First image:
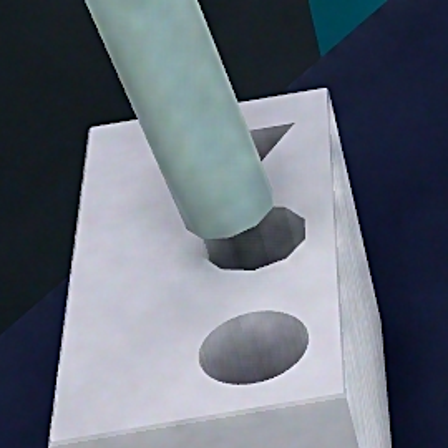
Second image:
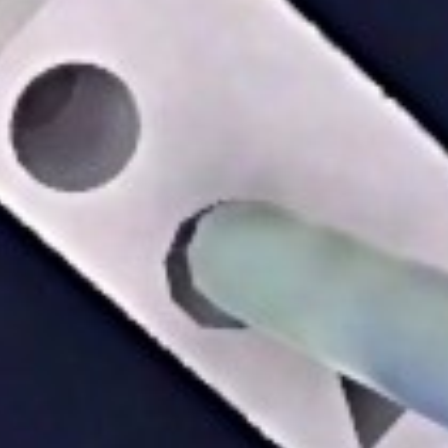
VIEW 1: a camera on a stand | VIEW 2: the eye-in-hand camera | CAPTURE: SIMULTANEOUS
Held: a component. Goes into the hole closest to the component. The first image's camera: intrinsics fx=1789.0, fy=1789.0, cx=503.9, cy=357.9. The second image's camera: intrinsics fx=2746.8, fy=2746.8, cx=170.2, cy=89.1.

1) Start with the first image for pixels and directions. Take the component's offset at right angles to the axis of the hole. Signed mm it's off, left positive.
2.1 mm
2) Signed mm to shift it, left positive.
-2.1 mm
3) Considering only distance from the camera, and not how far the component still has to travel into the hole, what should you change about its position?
Move it farther from the camera
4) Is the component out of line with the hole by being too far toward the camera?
Yes
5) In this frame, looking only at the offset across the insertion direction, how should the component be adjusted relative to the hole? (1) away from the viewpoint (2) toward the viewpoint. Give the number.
1
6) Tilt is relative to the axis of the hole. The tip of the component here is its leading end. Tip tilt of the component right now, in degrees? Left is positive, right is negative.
-6°
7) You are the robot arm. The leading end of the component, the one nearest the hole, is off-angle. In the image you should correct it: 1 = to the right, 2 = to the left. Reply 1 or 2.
2
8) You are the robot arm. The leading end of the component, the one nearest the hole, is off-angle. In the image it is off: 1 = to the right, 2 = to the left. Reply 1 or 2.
1
